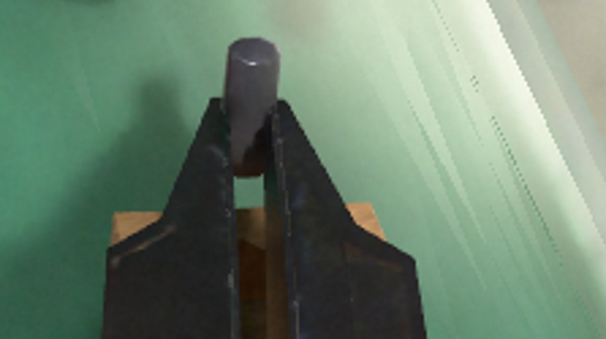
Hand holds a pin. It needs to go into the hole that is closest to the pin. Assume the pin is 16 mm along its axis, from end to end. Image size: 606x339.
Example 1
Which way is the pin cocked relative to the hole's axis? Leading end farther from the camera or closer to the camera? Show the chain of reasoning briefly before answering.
If it were straight, the pin would be seen about 56° from end-on
It's seen about 51° from end-on
Its back end leans 56 - 51 = 5° closer to the camera, so its leading end points farther from the camera
Answer: farther
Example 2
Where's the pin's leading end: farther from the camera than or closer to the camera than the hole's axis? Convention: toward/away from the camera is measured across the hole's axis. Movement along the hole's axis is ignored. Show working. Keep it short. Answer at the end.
Leading end at [242, 163], hole at [230, 269]
Gap along the axis ≈ 8.3 mm
Pushed straight in, it lands at [236, 224]
Its miss has a component of 44.7 px farther from the camera
Scale that way ≈ 5.49 px/mm
Offset = 44.7 / 5.49 = 8.1 mm
Answer: farther
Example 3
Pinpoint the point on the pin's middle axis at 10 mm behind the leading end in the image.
[250, 91]
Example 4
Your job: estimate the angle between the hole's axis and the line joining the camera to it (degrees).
53
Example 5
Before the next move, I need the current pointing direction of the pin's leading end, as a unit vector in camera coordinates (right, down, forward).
[-0.08, 0.84, 0.53]
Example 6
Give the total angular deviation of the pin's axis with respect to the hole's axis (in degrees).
5
